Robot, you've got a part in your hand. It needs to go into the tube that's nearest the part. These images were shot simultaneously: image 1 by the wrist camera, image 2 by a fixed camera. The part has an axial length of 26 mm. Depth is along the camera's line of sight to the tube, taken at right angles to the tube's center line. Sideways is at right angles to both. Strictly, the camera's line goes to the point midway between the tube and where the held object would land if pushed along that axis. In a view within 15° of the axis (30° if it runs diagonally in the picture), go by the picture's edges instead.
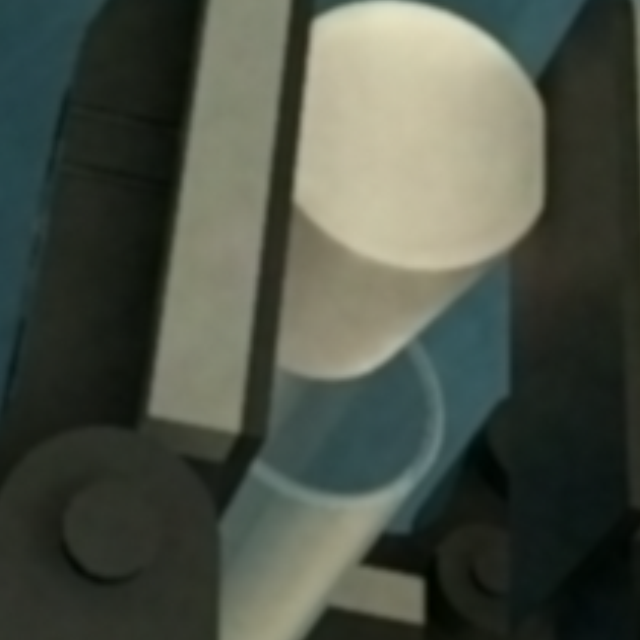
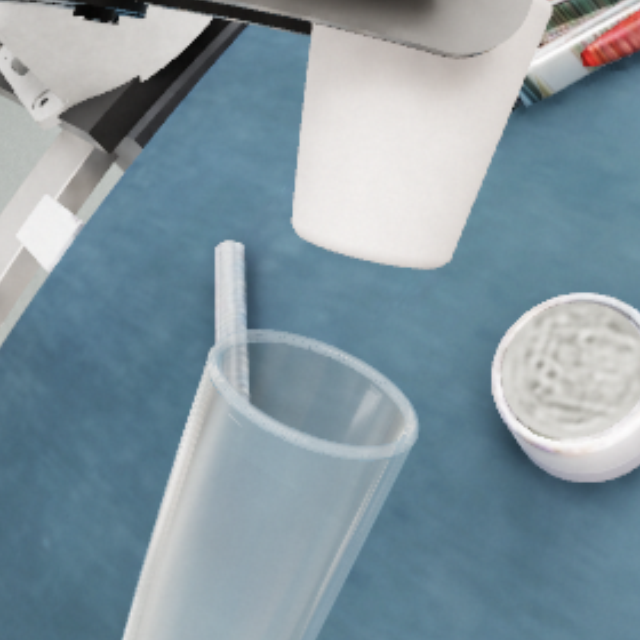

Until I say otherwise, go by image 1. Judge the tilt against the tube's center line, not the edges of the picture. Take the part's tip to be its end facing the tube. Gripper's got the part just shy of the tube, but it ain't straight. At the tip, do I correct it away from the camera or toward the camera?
Toward

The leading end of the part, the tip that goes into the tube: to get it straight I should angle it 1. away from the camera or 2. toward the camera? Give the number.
2

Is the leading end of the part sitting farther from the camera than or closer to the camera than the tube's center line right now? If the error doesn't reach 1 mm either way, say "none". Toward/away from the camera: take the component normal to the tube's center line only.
closer

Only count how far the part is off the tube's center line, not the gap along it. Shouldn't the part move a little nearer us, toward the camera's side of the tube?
No

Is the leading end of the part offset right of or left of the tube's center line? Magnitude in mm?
4.5 mm left

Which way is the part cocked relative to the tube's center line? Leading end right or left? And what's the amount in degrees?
0 degrees
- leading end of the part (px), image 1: (317, 287)
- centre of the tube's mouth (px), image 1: (324, 384)
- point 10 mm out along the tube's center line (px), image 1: (367, 317)
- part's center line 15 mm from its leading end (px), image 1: (368, 200)
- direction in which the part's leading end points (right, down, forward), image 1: [-0.23, 0.60, 0.77]
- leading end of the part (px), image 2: (370, 245)
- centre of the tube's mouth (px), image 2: (317, 384)
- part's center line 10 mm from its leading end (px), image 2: (395, 142)
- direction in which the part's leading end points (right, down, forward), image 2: [-0.24, 0.86, 0.45]
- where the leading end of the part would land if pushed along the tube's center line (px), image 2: (320, 361)
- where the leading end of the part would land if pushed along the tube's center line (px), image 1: (264, 375)

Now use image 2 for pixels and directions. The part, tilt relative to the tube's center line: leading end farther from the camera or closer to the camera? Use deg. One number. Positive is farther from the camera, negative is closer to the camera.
-5

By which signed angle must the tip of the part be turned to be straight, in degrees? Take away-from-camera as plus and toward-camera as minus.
+5°

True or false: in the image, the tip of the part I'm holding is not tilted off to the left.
True
